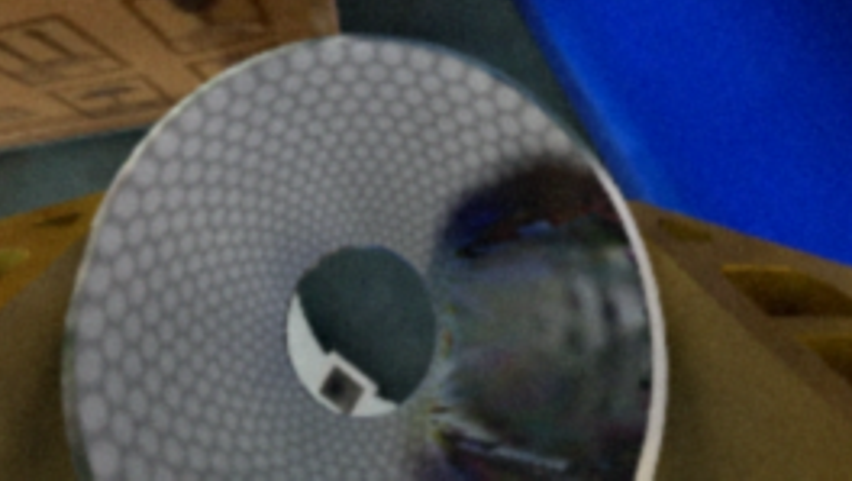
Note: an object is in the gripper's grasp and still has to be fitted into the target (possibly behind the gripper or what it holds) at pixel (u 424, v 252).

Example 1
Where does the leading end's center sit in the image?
(361, 325)

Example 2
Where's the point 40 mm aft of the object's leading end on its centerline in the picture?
(363, 283)

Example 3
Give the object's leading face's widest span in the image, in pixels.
193 px

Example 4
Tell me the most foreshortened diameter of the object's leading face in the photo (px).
171 px

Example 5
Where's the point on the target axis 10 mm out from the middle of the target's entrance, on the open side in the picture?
(426, 250)

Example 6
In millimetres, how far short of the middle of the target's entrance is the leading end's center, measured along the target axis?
Can't tell exactly from nearly end-on: roughly 30 to 47 mm. A look from the side would help.

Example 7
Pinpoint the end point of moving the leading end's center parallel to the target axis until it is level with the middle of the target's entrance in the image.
(370, 317)

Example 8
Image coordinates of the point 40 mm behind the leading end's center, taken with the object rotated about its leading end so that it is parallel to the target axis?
(343, 341)

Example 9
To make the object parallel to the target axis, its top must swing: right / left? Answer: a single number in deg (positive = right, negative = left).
-4

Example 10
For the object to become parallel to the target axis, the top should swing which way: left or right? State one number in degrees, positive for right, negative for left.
-4

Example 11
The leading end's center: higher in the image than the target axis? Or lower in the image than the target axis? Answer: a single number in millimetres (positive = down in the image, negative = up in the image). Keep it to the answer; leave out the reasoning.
+15.2

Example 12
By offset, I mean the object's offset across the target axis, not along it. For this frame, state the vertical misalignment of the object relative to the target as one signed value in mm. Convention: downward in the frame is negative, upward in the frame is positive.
-15.2 mm

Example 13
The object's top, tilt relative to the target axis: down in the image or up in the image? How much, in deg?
up, 10°

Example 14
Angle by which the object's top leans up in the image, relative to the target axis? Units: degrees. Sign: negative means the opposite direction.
+10

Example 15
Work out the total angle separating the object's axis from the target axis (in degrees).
11°
